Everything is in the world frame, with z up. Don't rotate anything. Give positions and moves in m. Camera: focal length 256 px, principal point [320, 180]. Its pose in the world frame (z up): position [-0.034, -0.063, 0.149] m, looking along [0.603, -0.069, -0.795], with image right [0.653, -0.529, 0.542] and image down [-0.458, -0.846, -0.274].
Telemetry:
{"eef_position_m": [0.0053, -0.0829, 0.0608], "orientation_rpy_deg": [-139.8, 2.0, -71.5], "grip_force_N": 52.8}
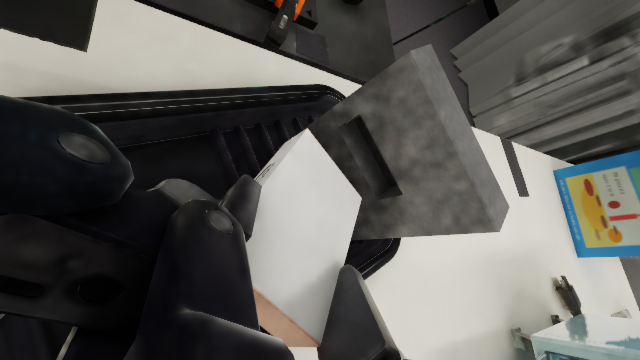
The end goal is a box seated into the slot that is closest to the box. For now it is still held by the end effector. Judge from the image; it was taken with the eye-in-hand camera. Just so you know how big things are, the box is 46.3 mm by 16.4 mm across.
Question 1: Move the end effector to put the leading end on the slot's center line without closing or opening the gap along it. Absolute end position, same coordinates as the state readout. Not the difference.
[0.0053, -0.0913, 0.0686]
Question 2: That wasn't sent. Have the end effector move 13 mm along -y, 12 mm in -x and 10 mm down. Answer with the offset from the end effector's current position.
[-0.0120, -0.0130, -0.0100]
